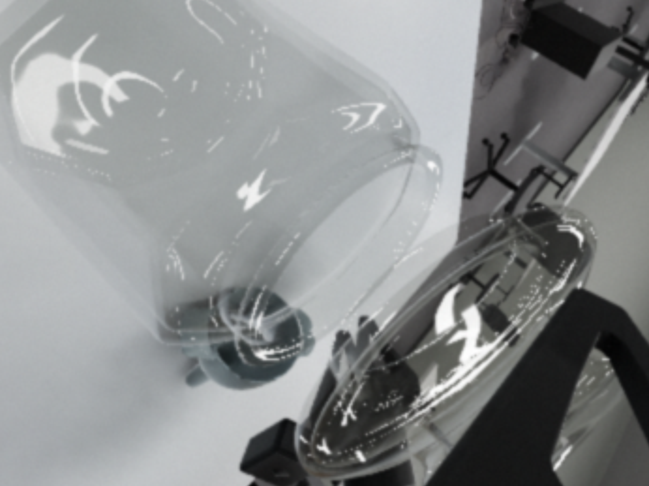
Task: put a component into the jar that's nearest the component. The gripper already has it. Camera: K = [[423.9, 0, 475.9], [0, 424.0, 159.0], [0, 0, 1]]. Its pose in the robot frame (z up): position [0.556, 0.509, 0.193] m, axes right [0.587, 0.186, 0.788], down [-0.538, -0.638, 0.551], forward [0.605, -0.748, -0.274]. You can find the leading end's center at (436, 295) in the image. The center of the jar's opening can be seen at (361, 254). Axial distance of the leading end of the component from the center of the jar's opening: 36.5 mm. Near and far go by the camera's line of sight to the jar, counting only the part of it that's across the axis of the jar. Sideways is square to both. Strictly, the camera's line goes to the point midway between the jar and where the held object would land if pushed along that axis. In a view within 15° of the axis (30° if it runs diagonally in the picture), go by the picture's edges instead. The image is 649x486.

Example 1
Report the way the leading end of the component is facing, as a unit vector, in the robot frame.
[0.28, -0.13, -0.95]
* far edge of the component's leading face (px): (459, 323)
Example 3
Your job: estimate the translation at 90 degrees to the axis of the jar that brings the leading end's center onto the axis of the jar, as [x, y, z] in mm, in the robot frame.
[3.3, -24.7, 0.0]
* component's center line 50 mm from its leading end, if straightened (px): (574, 411)
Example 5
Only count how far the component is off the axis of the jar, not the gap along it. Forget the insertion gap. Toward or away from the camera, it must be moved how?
Away from the camera
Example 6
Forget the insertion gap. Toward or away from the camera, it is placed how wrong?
Too much toward the camera
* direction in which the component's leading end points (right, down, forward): [-0.61, -0.59, 0.53]
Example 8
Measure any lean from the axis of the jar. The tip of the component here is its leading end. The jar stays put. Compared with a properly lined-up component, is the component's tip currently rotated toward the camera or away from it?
The tip is rotated 13° away from the camera.
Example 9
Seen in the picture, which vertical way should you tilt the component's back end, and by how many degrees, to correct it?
Up, 13°
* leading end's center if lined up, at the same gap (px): (434, 316)
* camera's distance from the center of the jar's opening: 17.1 cm
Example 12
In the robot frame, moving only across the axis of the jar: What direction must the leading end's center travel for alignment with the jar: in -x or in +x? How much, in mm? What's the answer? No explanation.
+x, 3.3 mm
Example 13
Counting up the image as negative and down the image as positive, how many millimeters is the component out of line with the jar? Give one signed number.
-5.4 mm
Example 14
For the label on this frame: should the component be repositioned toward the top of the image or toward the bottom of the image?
Bottom
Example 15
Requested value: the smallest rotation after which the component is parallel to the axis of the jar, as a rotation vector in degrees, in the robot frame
[8, 16, 0]
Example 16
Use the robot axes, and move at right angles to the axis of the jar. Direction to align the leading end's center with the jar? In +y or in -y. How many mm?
-y, 24.7 mm
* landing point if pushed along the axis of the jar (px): (353, 225)
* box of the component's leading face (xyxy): [327, 210, 521, 377]
